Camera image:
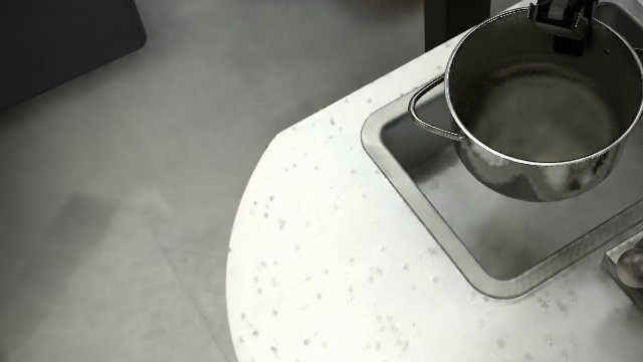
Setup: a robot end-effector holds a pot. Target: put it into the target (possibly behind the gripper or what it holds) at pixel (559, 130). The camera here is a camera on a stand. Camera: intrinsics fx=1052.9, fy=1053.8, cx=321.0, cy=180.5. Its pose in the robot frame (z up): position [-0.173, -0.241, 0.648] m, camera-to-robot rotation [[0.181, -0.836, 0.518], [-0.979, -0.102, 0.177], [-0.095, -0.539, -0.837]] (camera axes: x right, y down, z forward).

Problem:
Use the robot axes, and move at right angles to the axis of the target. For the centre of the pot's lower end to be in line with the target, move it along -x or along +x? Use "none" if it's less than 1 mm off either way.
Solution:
+x

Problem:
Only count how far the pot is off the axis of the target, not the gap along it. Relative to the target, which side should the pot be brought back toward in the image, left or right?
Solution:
Right

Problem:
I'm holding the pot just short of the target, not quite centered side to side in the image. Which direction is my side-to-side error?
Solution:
Leftward.

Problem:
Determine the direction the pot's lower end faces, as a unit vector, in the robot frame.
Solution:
[0.02, 0.00, -1.00]

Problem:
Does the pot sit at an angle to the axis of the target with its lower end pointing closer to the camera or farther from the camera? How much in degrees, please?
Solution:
Farther, 1.2 degrees

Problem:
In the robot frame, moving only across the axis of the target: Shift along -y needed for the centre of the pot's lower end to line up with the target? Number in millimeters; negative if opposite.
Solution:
16.4

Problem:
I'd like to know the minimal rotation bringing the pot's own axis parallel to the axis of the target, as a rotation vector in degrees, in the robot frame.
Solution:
[0, 1, 0]

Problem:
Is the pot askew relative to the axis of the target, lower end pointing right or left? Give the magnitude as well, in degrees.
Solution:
Left, 0.3 degrees

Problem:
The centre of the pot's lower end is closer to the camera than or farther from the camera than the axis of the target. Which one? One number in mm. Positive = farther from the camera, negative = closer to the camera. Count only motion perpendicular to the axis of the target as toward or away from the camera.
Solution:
-29.9

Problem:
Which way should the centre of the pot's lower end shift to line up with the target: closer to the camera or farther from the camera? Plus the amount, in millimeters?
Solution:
Farther, 29.9 mm

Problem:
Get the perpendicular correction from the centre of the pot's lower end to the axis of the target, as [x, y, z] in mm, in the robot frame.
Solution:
[29.1, -16.4, 0.0]
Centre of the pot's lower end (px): [537, 134]
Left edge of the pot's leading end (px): [462, 124]
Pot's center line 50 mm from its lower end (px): [542, 92]
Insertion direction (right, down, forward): [0.10, 0.54, 0.84]
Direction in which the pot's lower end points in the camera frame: [0.10, 0.52, 0.85]
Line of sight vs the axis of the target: 35.8 degrees
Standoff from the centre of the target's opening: 33.4 mm
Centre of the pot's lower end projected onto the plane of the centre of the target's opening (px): [533, 161]
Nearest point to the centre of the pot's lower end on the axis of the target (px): [563, 103]
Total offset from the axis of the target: 33.4 mm
